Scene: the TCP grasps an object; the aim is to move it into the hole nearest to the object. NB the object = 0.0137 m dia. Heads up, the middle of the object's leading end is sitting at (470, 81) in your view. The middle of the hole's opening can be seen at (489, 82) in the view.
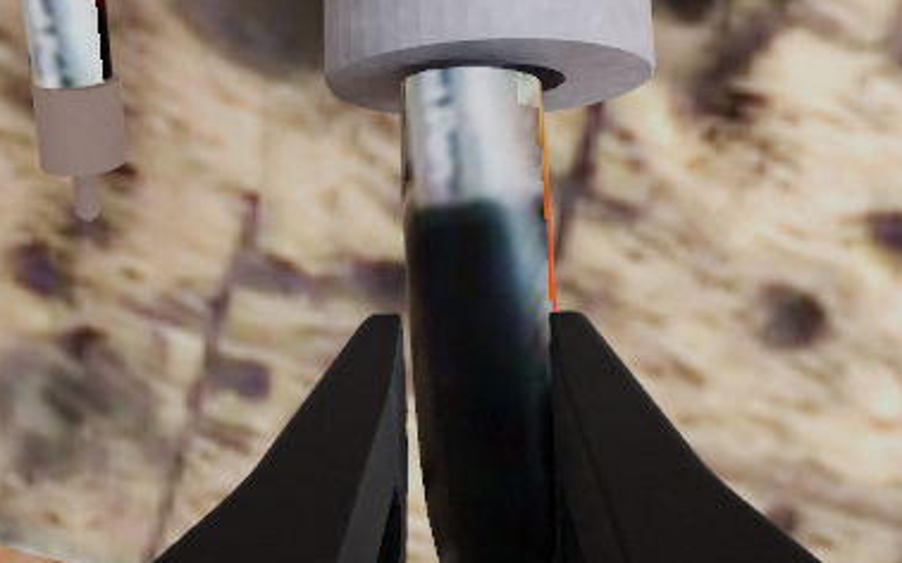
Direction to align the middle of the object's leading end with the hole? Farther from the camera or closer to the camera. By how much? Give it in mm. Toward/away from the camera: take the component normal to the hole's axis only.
4.9 mm farther
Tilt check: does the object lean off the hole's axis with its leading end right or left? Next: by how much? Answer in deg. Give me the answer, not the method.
0°
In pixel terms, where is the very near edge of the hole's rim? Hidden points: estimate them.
(489, 63)
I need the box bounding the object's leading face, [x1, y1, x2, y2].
[400, 64, 541, 96]
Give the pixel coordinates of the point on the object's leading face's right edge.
(541, 78)
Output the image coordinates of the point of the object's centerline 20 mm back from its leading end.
(479, 295)
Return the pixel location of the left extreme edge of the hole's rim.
(413, 86)
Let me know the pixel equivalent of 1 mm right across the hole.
10.1
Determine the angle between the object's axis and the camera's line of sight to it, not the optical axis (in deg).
77
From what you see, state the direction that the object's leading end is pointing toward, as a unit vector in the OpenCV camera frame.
[-0.03, -0.97, 0.25]
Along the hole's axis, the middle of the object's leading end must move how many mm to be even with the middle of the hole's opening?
1.0 mm
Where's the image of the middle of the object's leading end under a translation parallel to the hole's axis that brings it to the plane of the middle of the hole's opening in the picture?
(470, 71)
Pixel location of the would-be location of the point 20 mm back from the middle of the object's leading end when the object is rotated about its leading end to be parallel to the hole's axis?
(480, 295)
